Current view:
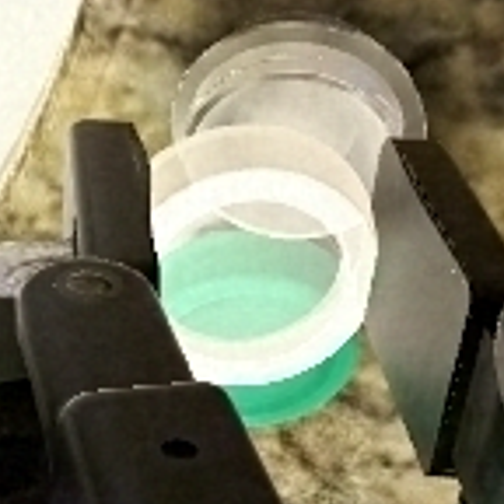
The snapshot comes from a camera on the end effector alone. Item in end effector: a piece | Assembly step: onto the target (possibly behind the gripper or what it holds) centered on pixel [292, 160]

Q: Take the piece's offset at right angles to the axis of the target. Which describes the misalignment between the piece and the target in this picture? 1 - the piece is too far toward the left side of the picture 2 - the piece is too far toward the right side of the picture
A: 1
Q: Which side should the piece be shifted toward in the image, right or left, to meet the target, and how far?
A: Right, 5 mm
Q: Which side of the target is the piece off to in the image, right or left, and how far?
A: Left, 5 mm
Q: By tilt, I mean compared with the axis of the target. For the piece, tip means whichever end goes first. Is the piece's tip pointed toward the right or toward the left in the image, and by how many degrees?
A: Toward the left, 11°
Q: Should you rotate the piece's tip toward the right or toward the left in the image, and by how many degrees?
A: Toward the right, 11°
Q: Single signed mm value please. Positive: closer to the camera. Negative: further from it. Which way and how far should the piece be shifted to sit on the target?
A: 1
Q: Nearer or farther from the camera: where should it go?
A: nearer
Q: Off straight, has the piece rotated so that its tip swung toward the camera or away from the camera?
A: Away from the camera
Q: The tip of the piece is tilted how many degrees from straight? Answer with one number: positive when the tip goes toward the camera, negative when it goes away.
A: -11°
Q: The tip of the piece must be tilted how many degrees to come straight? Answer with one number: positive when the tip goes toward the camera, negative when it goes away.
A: +11°
